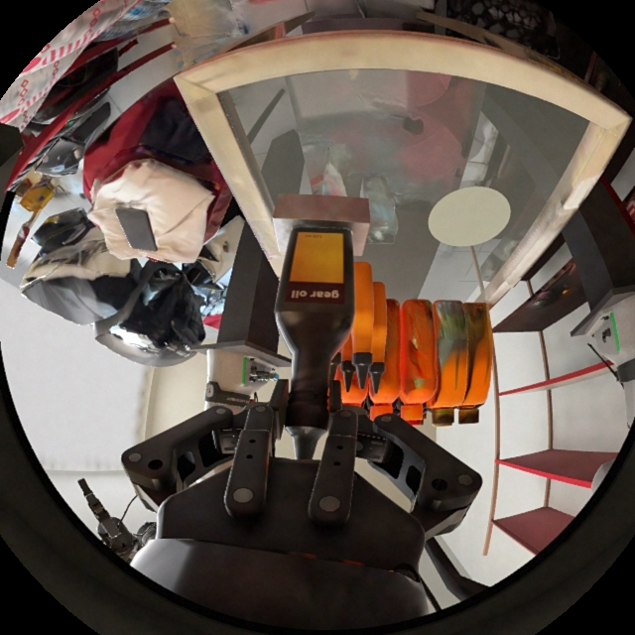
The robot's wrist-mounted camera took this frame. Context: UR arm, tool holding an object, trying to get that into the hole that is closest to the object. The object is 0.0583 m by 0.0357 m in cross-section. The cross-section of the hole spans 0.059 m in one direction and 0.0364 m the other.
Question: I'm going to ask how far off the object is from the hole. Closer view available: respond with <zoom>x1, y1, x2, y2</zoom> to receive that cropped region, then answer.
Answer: <zoom>200, 160, 520, 480</zoom>
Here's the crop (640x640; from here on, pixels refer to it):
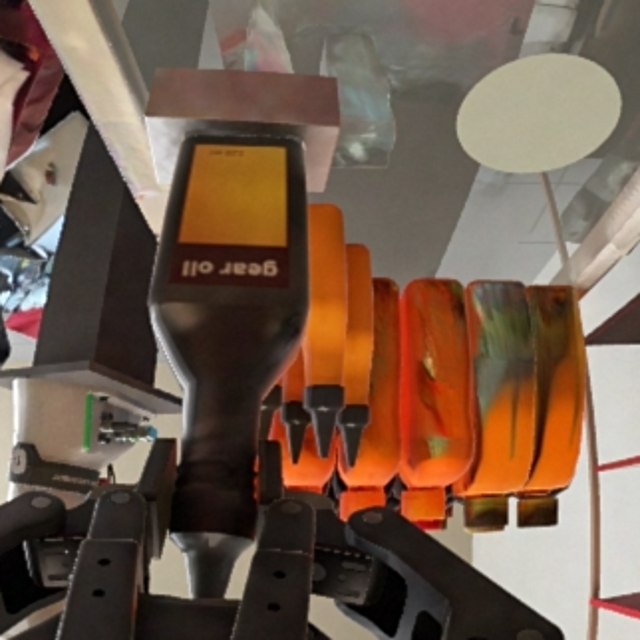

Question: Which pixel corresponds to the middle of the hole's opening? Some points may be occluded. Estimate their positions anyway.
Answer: (241, 156)

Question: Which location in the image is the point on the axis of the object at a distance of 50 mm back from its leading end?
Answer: (235, 237)

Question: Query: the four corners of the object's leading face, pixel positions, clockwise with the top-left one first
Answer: (181, 132), (302, 136), (297, 189), (186, 185)

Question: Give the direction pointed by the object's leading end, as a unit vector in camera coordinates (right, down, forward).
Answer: [0.06, -0.82, 0.57]

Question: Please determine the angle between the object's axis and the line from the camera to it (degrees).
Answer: 39°

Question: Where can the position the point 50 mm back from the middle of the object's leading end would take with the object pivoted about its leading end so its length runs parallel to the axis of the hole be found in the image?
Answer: (235, 252)

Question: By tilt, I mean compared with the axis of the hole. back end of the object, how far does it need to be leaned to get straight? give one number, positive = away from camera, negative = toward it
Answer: +13°

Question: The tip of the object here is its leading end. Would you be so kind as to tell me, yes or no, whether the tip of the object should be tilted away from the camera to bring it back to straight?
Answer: No

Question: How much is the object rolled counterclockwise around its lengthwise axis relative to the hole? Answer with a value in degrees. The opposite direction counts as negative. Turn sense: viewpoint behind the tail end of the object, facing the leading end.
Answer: +2

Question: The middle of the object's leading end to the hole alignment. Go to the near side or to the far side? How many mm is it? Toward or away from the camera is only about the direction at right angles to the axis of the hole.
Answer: 0 mm

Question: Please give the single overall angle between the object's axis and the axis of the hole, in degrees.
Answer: 13°
